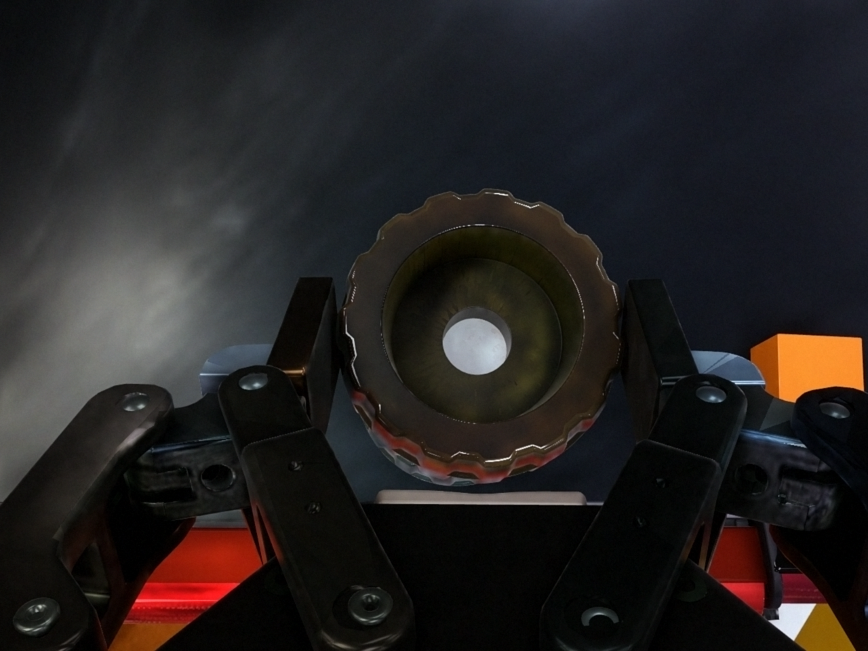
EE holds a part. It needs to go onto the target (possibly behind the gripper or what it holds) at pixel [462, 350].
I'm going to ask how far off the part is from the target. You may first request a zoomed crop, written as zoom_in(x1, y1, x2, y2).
zoom_in(270, 140, 670, 540)
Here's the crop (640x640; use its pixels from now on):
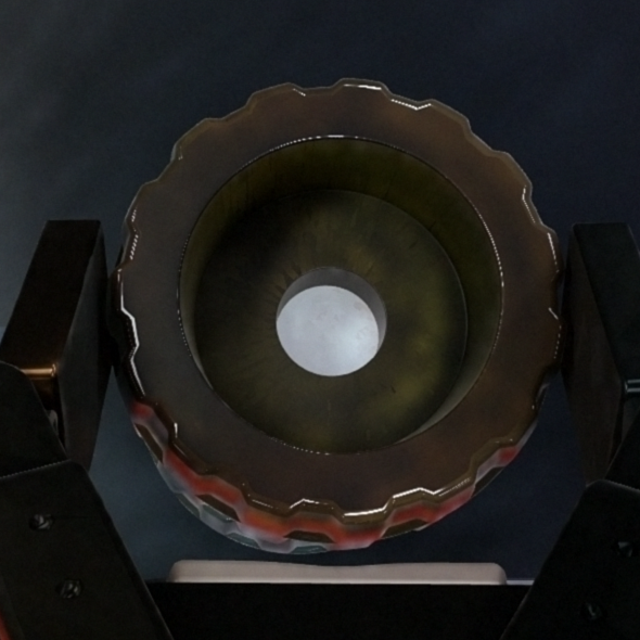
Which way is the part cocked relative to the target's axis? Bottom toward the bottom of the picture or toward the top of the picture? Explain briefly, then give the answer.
Bottom at (326, 337)
30 mm back along its center line: (339, 294)
If it were straight, that would be at (341, 300)
The difference has a component of 6.5 px toward the top of the picture
At about 7.76 px/mm, that's 6.5 / 7.76 = 0.8 mm
Its rear end leans asin(0.8 / 30) = 2° that way, so its bottom points toward the bottom of the picture
Final answer: Down
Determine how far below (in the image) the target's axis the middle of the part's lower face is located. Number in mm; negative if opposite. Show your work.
Bottom at (326, 337), target at (307, 338)
Gap along the axis ≈ 5.8 mm
Pushed straight on, it lands at (323, 343)
Its miss has a component of 5.7 px toward the bottom of the picture
Scale that way ≈ 6.56 px/mm
Offset = 5.7 / 6.56 = 0.9 mm
Final answer: 0.9
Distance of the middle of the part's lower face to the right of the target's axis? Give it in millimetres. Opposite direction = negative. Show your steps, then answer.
Bottom at (326, 337), target at (307, 338)
Gap along the axis ≈ 5.8 mm
Pushed straight on, it lands at (323, 343)
Its miss has a component of 16.4 px to the right
Scale that way ≈ 6.62 px/mm
Offset = 16.4 / 6.62 = 2.5 mm
Final answer: 2.5
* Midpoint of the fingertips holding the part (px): (343, 268)
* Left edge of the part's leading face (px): (115, 337)
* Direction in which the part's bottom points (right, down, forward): [-0.01, 0.21, 0.98]
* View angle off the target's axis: 9°
